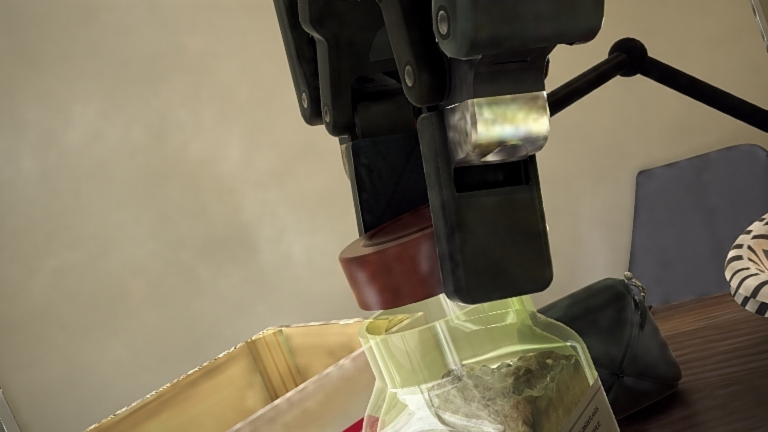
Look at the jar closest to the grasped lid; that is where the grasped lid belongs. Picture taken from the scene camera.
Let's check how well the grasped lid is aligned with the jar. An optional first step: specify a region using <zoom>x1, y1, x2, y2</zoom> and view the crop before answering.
<zoom>260, 12, 680, 432</zoom>
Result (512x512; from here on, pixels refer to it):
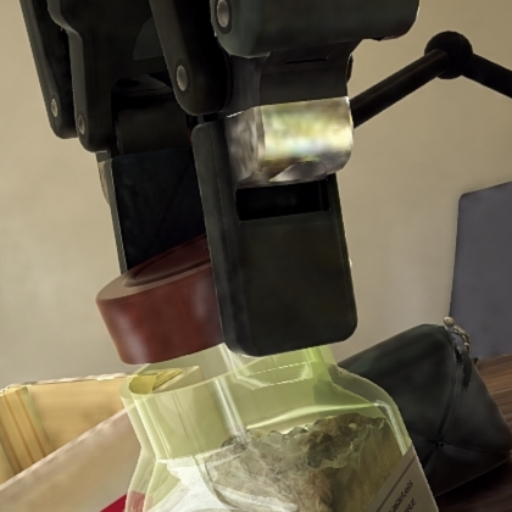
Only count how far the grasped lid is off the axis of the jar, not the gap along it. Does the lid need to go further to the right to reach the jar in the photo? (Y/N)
N
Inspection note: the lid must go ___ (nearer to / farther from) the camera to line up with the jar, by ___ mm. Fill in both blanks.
Nearer to, 2 mm
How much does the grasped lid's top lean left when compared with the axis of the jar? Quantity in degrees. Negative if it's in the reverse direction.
1
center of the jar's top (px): (216,351)
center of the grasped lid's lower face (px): (234,310)
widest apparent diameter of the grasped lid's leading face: 249 px
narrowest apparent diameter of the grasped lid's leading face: 49 px
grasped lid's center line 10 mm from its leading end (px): (213,260)
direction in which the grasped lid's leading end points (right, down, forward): [0.39, 0.91, 0.12]
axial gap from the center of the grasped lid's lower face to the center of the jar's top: 5 mm
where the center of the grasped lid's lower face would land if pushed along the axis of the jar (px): (245,337)
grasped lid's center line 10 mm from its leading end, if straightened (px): (214,259)
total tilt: 1 degree
